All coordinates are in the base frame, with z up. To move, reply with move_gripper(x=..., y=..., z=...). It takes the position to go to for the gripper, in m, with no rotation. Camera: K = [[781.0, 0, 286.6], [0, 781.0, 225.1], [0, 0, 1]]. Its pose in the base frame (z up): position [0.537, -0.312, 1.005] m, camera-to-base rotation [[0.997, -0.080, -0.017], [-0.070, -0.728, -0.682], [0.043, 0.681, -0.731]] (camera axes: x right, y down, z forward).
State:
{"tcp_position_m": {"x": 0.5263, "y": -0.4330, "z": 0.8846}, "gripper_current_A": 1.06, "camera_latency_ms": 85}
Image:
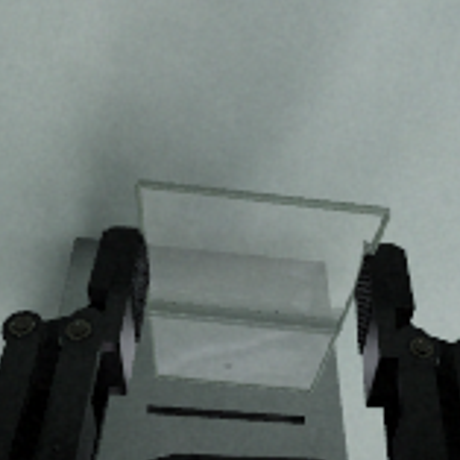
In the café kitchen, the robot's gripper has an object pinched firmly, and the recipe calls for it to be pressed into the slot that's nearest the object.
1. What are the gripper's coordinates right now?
{"x": 0.5263, "y": -0.4330, "z": 0.8846}
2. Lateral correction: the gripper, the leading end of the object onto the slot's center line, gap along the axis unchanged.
move_gripper(x=0.5259, y=-0.4329, z=0.8871)
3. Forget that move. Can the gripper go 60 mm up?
move_gripper(x=0.5263, y=-0.4330, z=0.9446)
